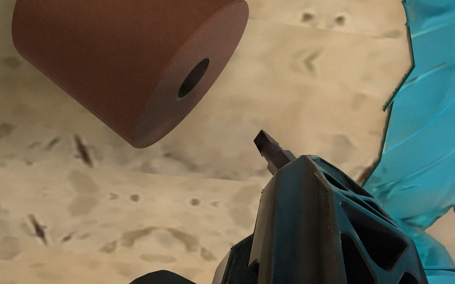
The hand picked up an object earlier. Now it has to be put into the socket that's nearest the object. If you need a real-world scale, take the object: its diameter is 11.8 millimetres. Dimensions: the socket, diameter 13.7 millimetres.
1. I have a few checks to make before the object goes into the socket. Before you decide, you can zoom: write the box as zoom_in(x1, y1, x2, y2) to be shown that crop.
zoom_in(120, 0, 320, 200)
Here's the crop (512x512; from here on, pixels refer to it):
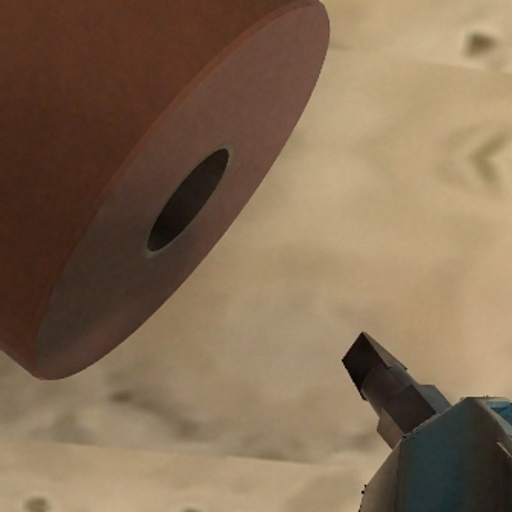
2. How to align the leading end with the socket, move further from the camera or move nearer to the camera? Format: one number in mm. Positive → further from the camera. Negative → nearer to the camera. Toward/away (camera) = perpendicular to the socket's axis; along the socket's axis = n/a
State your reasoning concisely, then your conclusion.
Leading end at (353, 346), socket at (188, 200)
Gap along the axis ≈ 23.6 mm
Pushed straight in, it lands at (178, 210)
Its miss has a component of 1.6 px nearer to the camera
Scale that way ≈ 2.33 px/mm
Offset = 1.6 / 2.33 = 0.7 mm
=> 0.7
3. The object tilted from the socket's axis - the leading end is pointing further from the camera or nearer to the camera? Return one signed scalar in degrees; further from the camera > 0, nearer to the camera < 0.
27
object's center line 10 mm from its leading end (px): (408, 411)
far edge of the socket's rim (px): (200, 210)
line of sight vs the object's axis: 59°
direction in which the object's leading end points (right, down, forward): [-0.52, -0.66, 0.54]
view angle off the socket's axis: 76°
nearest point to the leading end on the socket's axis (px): (362, 335)
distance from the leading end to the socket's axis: 1.7 mm
